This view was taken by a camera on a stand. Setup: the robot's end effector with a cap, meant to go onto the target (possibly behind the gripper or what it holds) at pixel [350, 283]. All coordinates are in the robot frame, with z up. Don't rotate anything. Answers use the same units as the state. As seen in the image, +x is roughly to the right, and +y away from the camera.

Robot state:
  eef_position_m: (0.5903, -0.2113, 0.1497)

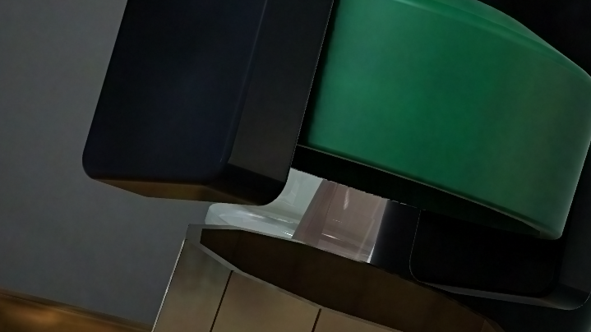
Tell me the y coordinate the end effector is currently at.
-0.2113
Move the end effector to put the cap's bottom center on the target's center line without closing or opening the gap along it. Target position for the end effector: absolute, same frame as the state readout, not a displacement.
(0.5921, -0.2123, 0.1497)
